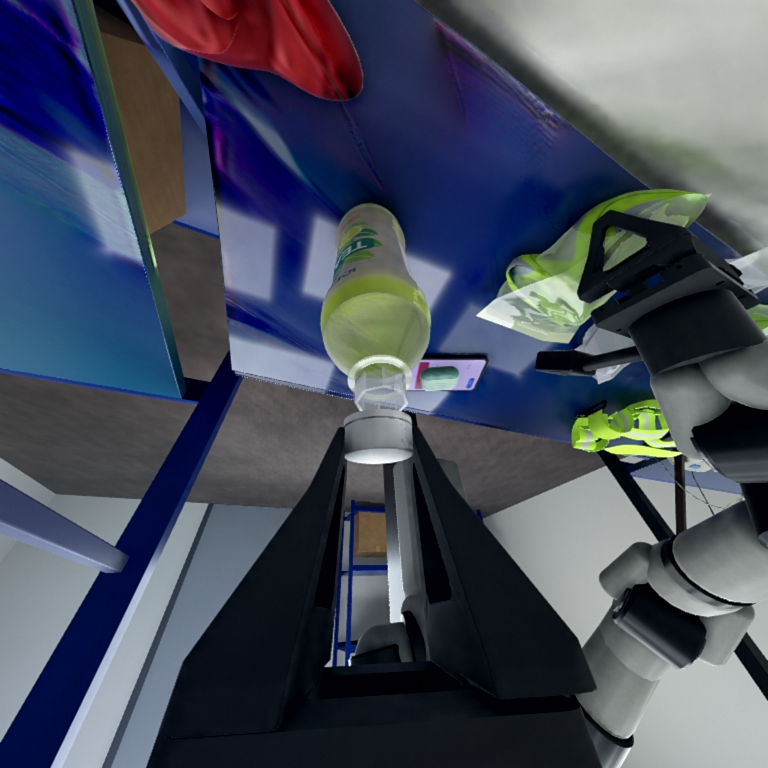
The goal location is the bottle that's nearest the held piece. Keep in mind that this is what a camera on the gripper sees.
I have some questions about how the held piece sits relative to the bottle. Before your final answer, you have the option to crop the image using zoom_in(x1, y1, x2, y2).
zoom_in(330, 360, 460, 490)
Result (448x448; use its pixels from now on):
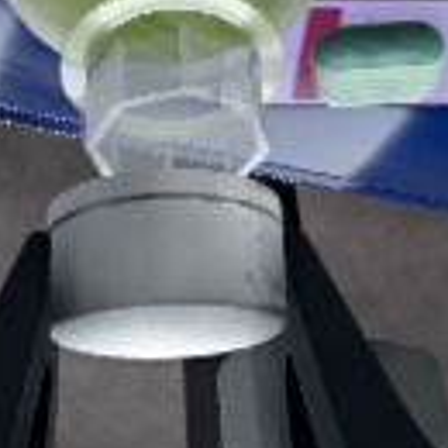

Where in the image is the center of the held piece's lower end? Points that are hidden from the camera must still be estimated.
(165, 213)

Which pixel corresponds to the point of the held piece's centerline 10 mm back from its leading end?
(167, 287)

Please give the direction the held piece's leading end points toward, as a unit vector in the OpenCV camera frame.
[-0.04, -0.88, 0.48]

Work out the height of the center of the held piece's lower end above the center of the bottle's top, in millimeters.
5.6

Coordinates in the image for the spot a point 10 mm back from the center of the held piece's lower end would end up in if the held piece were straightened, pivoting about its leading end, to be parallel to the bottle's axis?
(167, 280)

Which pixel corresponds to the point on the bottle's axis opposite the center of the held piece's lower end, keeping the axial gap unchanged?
(179, 182)

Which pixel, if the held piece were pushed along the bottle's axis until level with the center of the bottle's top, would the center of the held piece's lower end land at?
(163, 179)

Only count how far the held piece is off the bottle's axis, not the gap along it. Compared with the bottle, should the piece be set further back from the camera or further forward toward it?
Further forward

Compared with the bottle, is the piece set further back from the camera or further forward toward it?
Further back

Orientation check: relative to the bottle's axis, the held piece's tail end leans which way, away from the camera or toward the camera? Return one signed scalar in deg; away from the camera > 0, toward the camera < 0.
14

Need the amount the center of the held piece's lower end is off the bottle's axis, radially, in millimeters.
7.2
